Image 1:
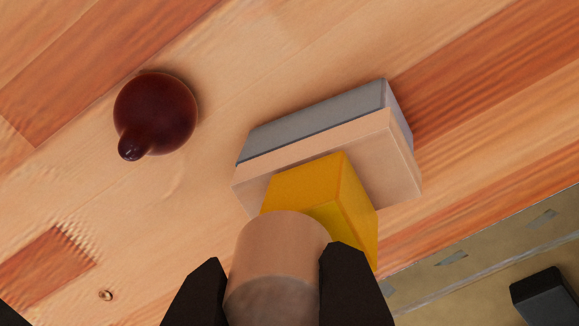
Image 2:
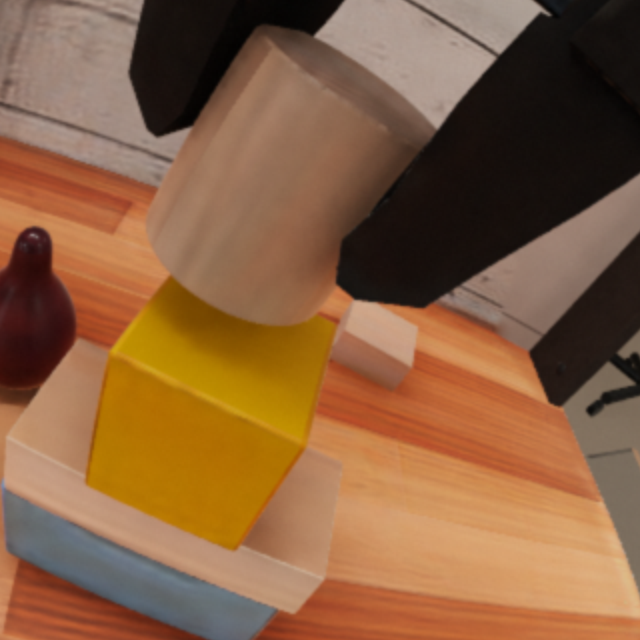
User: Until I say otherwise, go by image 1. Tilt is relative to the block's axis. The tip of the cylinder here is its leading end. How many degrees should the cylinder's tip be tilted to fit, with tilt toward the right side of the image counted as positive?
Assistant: 5°
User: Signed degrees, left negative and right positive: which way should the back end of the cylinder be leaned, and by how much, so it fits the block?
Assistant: -5°
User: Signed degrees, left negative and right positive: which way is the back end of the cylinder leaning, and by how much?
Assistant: +5°
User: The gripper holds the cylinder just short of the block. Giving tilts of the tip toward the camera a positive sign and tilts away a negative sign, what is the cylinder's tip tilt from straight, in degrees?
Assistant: -4°
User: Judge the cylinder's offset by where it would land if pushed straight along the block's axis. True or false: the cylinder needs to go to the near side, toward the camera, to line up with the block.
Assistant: False
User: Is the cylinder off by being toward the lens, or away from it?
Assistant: Toward the lens, 2.6 mm.
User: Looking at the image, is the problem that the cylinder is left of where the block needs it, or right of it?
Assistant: It's left of it.
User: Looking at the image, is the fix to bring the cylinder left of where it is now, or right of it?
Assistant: The fix is to bring it right.
